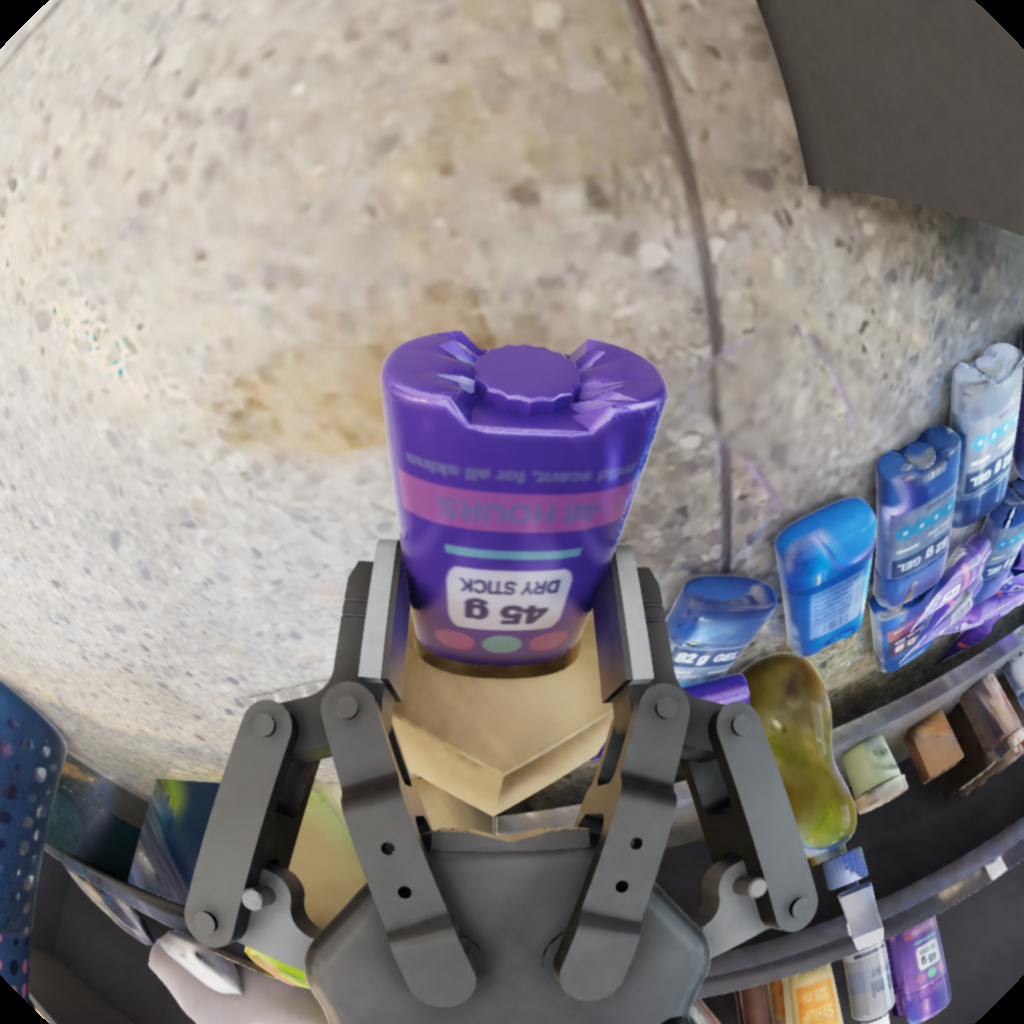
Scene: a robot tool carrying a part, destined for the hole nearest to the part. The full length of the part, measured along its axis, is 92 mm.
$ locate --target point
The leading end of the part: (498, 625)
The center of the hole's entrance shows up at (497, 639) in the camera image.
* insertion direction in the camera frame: [-0.09, 0.78, 0.62]
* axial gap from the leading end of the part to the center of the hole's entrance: 4.5 mm
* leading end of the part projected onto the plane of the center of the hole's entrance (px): (497, 633)
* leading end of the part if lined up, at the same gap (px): (499, 631)
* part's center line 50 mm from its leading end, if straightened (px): (513, 499)
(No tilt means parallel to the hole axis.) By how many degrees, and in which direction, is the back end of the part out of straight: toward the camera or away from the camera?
9°, toward the camera
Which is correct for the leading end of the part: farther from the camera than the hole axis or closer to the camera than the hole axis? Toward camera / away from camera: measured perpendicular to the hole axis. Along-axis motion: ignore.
farther
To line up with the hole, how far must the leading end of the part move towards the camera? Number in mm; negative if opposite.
2.4
